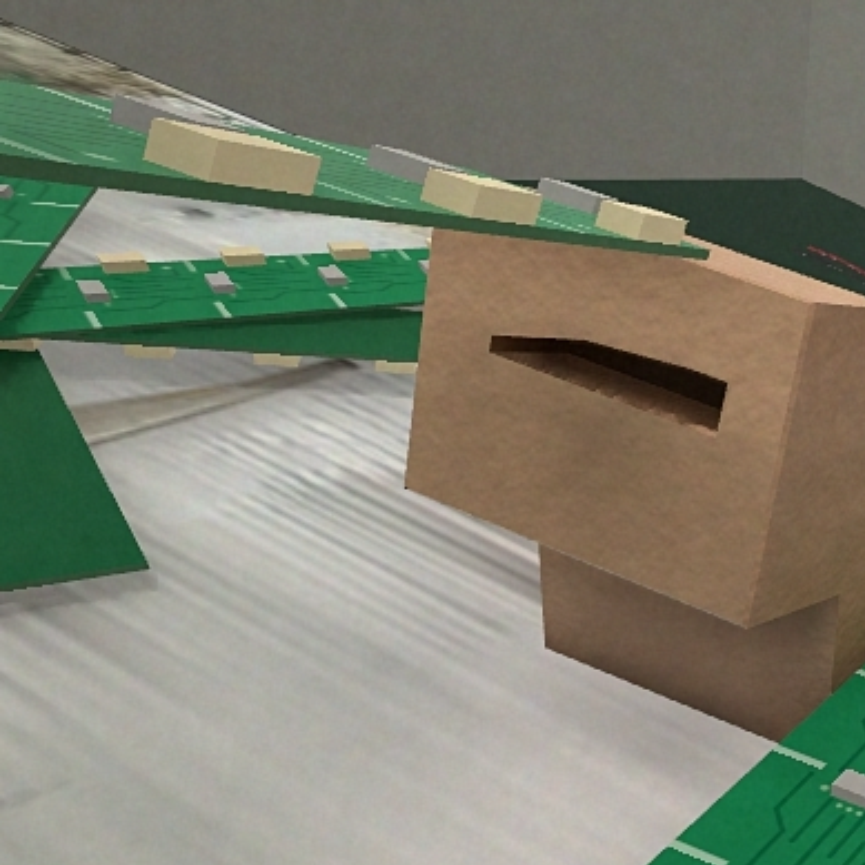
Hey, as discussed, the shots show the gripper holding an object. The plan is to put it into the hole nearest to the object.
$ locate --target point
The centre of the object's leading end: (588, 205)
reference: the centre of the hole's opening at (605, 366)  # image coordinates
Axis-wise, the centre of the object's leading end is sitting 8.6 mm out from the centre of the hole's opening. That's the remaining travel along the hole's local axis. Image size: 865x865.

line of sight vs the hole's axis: 39°
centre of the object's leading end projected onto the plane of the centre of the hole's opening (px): (639, 214)
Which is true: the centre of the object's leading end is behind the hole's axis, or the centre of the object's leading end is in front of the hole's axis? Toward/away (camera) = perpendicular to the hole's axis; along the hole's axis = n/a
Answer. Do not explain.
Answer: in front
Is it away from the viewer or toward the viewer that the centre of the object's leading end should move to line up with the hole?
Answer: away
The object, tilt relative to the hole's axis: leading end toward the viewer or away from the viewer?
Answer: away
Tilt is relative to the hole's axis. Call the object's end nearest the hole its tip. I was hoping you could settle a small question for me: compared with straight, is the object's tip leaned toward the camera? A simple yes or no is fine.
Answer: No
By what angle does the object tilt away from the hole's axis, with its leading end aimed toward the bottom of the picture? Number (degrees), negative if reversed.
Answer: -1
